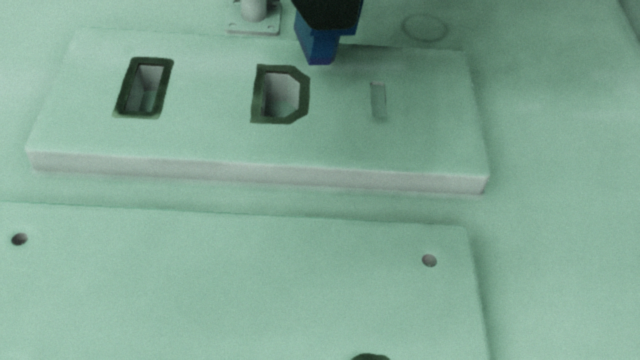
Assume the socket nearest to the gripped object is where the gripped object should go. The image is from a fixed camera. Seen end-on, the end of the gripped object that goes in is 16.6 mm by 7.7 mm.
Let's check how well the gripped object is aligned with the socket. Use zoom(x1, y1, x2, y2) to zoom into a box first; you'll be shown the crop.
zoom(220, 0, 400, 180)
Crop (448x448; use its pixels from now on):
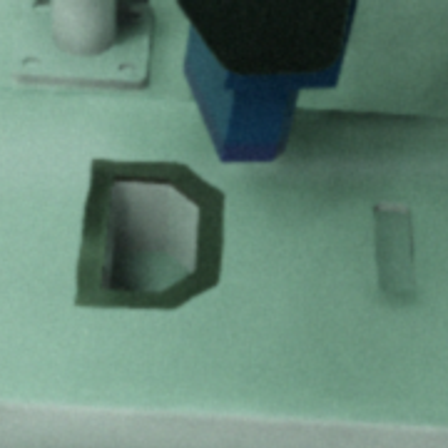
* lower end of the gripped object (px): [235, 114]
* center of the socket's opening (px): [152, 233]
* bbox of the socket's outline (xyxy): [102, 176, 198, 291]
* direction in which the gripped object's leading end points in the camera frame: [-0.17, 0.68, 0.72]
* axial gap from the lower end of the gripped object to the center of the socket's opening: 12 mm

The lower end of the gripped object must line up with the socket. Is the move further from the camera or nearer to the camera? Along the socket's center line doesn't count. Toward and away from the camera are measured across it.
nearer

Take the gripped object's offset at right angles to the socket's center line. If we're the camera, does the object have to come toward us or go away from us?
toward us

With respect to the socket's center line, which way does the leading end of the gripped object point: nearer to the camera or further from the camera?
nearer

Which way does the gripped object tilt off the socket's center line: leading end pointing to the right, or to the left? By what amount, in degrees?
left, 6 deg

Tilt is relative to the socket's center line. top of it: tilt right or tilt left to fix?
left

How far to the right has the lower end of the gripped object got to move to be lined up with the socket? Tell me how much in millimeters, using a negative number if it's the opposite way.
-8

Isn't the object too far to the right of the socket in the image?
Yes

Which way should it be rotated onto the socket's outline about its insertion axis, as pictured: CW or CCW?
CW

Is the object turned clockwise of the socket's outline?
No.

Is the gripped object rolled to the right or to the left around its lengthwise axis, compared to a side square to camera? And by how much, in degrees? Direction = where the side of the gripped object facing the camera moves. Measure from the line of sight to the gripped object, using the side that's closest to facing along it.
right, 22 deg
